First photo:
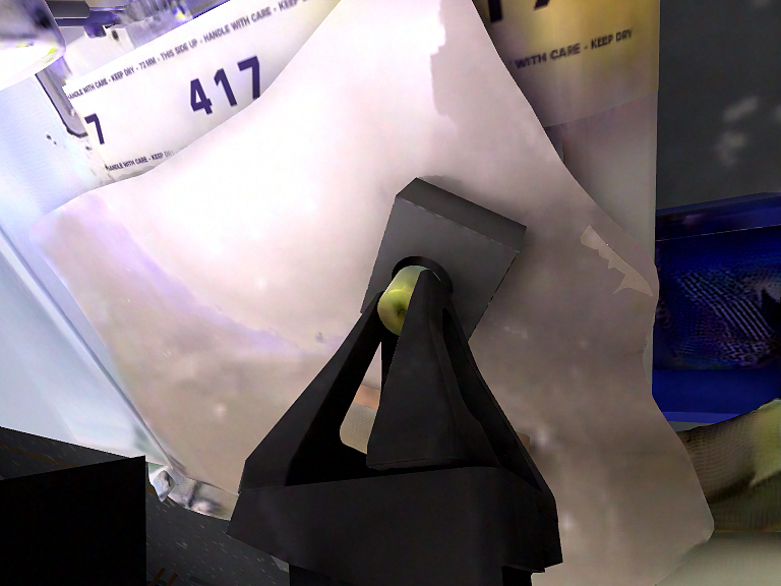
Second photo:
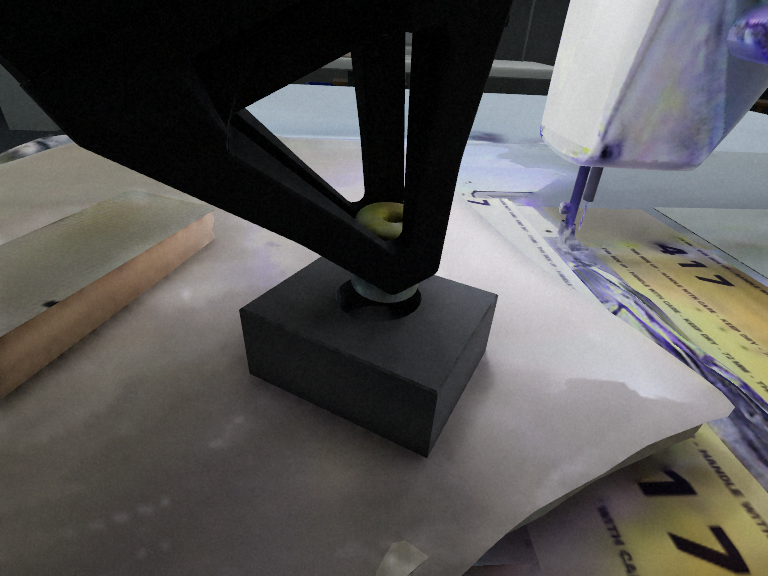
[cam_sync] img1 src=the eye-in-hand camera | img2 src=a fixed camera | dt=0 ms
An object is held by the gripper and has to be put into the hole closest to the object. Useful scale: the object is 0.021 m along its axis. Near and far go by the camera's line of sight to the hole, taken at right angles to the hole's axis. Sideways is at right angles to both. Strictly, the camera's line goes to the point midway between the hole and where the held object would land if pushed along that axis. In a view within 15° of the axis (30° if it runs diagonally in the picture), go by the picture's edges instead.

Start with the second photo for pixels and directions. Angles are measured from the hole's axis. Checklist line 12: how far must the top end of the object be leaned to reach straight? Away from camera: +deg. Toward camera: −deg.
5°
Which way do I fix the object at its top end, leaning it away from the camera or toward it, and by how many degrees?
Away from the camera, 5°
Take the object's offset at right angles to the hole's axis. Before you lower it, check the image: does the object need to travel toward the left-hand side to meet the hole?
Yes
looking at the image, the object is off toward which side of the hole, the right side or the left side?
the right side
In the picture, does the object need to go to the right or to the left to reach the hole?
It needs to go to the left.
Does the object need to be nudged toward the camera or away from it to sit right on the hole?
Away from it
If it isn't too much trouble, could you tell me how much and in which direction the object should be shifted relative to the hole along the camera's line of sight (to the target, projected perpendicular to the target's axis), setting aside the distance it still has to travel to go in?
1 mm away from the camera
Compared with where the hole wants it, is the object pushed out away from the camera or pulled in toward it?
Pulled in
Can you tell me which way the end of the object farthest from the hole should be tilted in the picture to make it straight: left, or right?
Left
